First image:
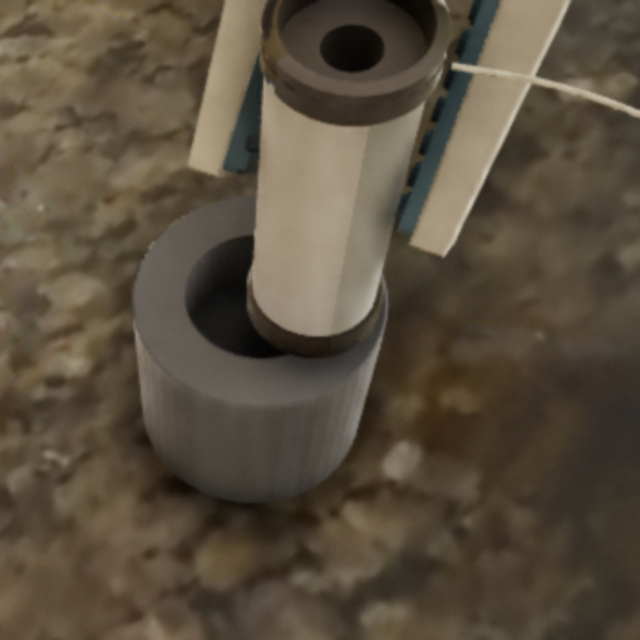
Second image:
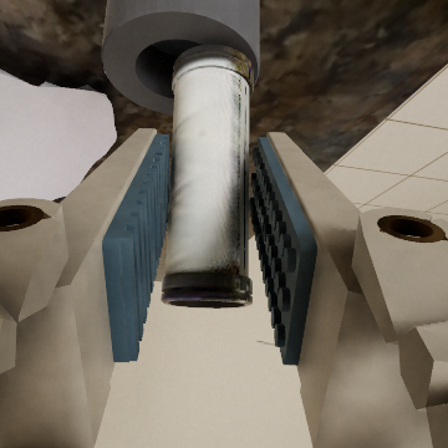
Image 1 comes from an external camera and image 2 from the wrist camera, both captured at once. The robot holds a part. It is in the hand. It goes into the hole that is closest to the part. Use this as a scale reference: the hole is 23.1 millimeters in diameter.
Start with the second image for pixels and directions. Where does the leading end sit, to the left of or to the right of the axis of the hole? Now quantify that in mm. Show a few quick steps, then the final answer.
Leading end at [213, 70], hole at [181, 72]
Gap along the axis ≈ 0.3 mm
Pushed straight in, it lands at [213, 69]
Its miss has a component of 32.1 px right
Scale that way ≈ 3.95 px/mm
Offset = 32.1 / 3.95 = 8.1 mm
Final answer: right, 8.1 mm
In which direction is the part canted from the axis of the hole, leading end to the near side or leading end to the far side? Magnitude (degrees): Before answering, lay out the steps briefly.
Leading end at [213, 70]
50 mm back along its center line: [208, 266]
If it were straight, that would be at [206, 264]
The difference has a component of 1.8 px to the far side
At about 1.05 px/mm, that's 1.8 / 1.05 = 1.7 mm
Its rear end leans asin(1.7 / 50) = 2° that way, so its leading end points to the near side
Final answer: near side, 2 degrees
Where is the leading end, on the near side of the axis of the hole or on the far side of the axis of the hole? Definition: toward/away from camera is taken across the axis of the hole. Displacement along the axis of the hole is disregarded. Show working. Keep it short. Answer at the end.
The second image: leading end at [213, 70], hole at [181, 72]
The first image: leading end at [312, 303], hole at [258, 294]
Let g be the gap along the axis, d the offset away from the second image's camera, and s the offset to the right in the second image
s ≈ 8.1 mm
In the second image it looks -1.2 mm out along the axis: 0.79 g + 0.61 d - 0.03 s = -1.2
In the first image it looks -0.8 mm out along the axis: 0.55 g - 0.78 d - 0.3 s = -0.8
Solving: g = 0.3 mm, d = -1.9 mm
Final answer: near side
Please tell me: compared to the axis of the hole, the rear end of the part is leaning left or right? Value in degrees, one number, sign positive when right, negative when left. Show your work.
Leading end at [213, 70]
50 mm back along its center line: [208, 266]
If it were straight, that would be at [206, 264]
The difference has a component of 2.4 px right
At about 4.49 px/mm, that's 2.4 / 4.49 = 0.5 mm
Its rear end leans asin(0.5 / 50) = 1° that way, so its leading end points left
Final answer: 1
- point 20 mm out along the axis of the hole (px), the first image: [265, 215]
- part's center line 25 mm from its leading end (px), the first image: [327, 207]
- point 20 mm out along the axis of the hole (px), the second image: [176, 143]
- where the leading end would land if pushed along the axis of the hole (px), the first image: [312, 304]
